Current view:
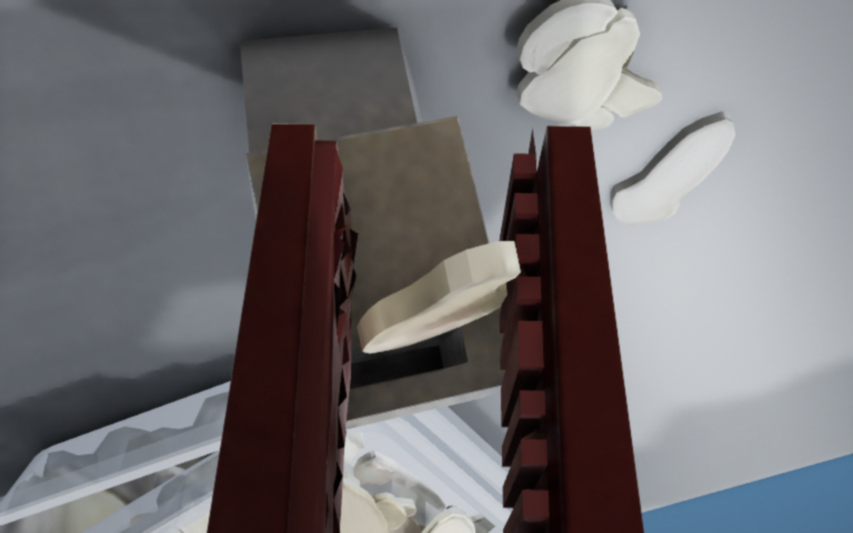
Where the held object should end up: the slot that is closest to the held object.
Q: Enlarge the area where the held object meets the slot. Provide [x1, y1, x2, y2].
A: [280, 210, 510, 440]
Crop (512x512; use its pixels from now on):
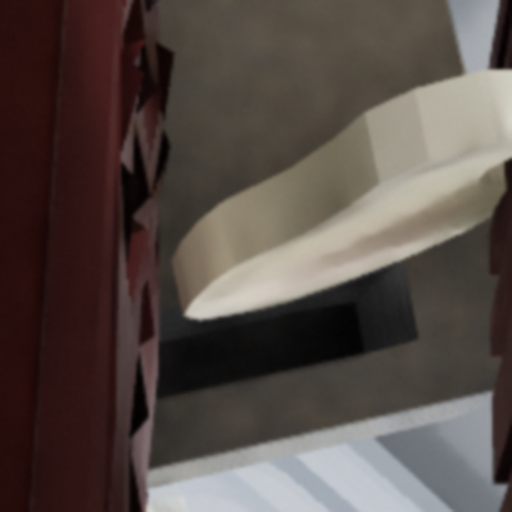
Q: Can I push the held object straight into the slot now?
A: No. Twist the held object 6° clockwise, as seen from its rear end. Then slide it straight in.
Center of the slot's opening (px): [269, 329]
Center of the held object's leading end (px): [317, 265]
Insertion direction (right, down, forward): [-0.13, 0.21, 0.97]
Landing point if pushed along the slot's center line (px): [264, 324]
